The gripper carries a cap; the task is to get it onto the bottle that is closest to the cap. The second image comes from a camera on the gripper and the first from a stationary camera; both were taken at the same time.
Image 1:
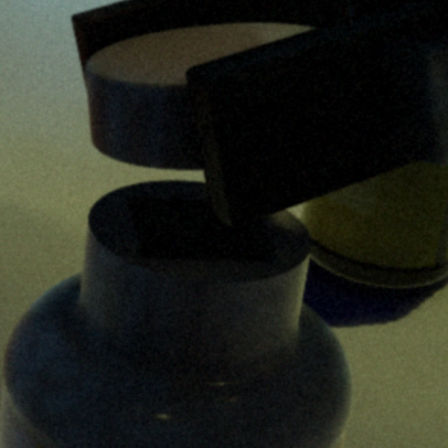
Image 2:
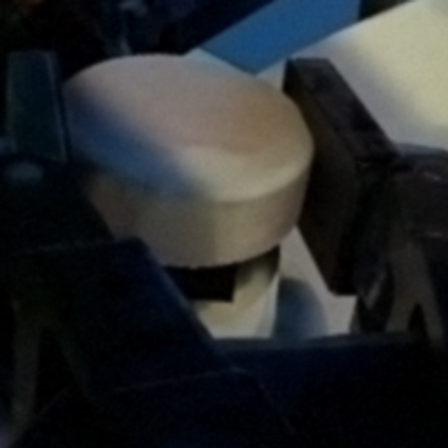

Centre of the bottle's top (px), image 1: (200, 227)
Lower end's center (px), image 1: (224, 130)
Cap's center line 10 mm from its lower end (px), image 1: (219, 65)
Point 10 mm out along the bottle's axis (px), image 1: (208, 169)
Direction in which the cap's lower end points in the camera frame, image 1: [0.06, 0.95, 0.30]
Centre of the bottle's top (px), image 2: (175, 248)
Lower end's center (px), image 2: (173, 185)
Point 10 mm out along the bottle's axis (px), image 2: (174, 206)
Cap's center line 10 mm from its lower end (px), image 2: (182, 130)
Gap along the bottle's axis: 16.5 mm
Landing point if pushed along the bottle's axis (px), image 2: (174, 256)
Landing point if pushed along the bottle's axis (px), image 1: (210, 227)

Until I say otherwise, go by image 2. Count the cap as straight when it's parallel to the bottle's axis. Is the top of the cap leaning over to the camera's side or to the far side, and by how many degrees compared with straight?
To the far side, 9 degrees.

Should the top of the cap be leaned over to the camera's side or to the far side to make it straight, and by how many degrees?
To the camera's side, 9 degrees.

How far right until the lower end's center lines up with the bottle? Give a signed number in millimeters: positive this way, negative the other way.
0.1

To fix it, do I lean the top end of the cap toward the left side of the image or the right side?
Left side

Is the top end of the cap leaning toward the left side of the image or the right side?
Right side
